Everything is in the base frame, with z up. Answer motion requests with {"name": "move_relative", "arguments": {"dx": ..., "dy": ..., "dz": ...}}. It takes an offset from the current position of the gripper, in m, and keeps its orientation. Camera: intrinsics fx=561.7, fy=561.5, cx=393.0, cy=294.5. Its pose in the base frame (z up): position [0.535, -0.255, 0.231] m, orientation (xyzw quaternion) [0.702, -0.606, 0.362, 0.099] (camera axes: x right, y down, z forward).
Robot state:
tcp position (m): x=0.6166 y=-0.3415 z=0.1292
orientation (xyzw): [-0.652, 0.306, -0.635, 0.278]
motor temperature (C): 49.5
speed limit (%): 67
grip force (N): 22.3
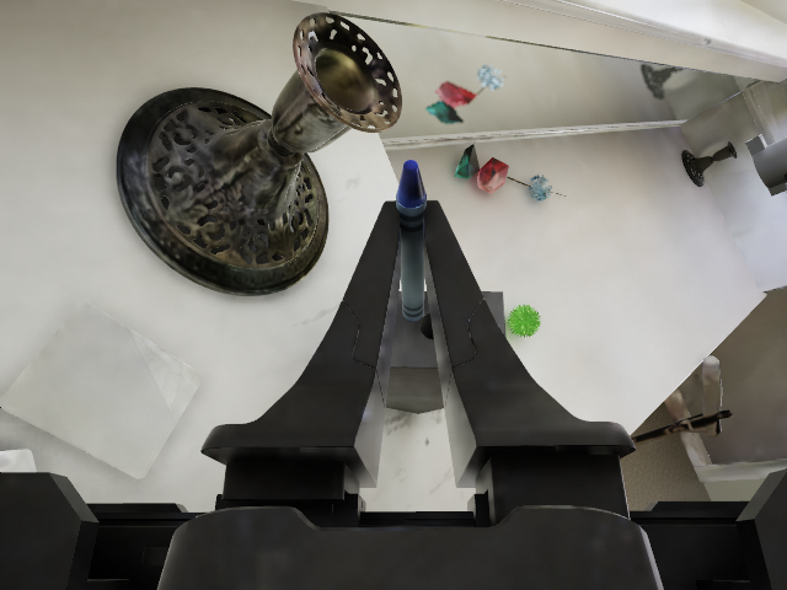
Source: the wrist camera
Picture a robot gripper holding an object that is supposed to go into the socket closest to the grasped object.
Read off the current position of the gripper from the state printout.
x=0.6166 y=-0.3415 z=0.1292
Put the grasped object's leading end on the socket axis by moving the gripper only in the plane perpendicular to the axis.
{"name": "move_relative", "arguments": {"dx": -0.0026, "dy": -0.0058, "dz": 0.0053}}
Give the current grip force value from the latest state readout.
22.3 N
